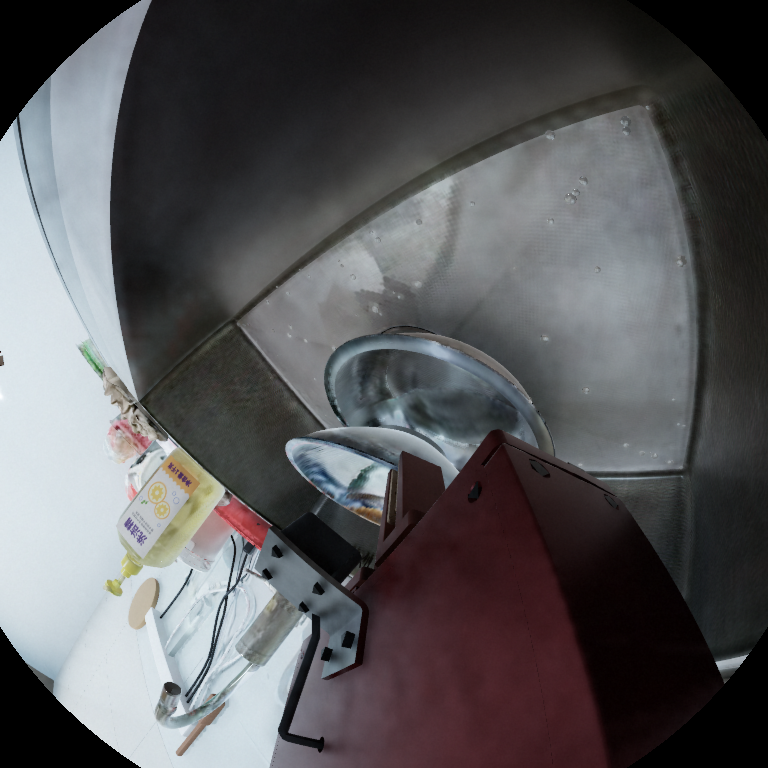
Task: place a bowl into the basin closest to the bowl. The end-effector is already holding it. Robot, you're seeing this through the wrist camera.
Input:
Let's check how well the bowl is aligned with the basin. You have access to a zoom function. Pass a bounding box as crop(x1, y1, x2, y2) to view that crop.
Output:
crop(250, 190, 660, 600)
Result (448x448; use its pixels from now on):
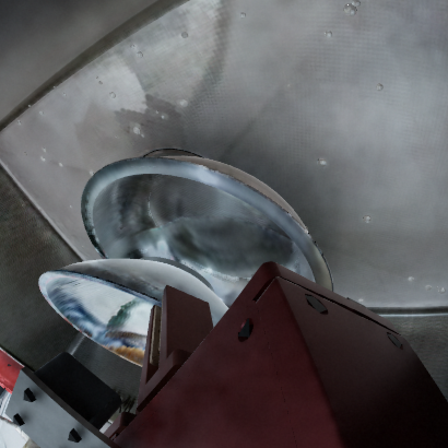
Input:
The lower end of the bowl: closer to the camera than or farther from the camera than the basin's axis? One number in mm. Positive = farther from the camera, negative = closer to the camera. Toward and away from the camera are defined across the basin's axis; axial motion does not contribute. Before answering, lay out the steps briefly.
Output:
Leading end at x=173, y=283, basin at x=194, y=271
Gap along the axis ≈ 23.1 mm
Pushed straight in, it lands at x=186, y=260
Its miss has a component of 6.3 px closer to the camera
Scale that way ≈ 0.62 px/mm
Offset = 6.3 / 0.62 = 10.2 mm
=> -10.2
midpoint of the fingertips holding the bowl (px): x=179, y=307
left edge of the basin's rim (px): x=91, y=214
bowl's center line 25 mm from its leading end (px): x=160, y=311
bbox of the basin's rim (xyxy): [92, 173, 316, 335]
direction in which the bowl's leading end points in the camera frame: [0.41, -0.72, 0.56]
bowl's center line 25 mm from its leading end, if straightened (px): x=158, y=309
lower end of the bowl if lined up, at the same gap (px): x=182, y=294
